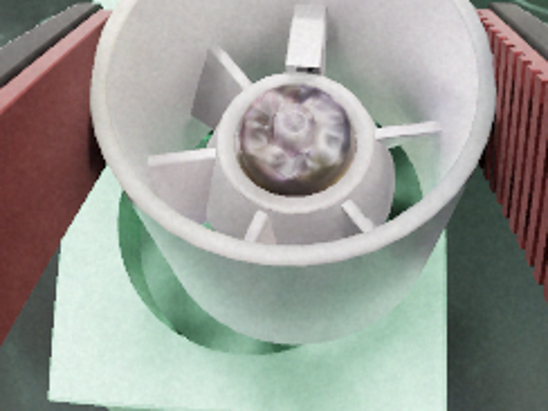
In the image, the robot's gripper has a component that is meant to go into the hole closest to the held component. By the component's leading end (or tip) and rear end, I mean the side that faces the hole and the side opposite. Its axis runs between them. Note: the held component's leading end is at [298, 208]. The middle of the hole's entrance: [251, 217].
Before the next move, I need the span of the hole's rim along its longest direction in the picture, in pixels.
272 px

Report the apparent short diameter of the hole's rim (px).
262 px

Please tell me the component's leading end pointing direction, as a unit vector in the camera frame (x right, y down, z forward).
[0.01, 0.42, 0.91]

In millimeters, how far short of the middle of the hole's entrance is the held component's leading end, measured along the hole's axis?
Unclear from nearly end-on: probably 0 to 8 mm. A side view would help.

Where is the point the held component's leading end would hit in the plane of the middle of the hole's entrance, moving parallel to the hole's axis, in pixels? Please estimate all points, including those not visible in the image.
[298, 214]

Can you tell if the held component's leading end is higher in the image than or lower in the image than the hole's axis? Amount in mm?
Higher, 0.5 mm

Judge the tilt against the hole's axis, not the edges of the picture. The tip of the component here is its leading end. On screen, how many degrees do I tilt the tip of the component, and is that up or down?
6°, up

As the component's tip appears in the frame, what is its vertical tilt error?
Tip tilted down
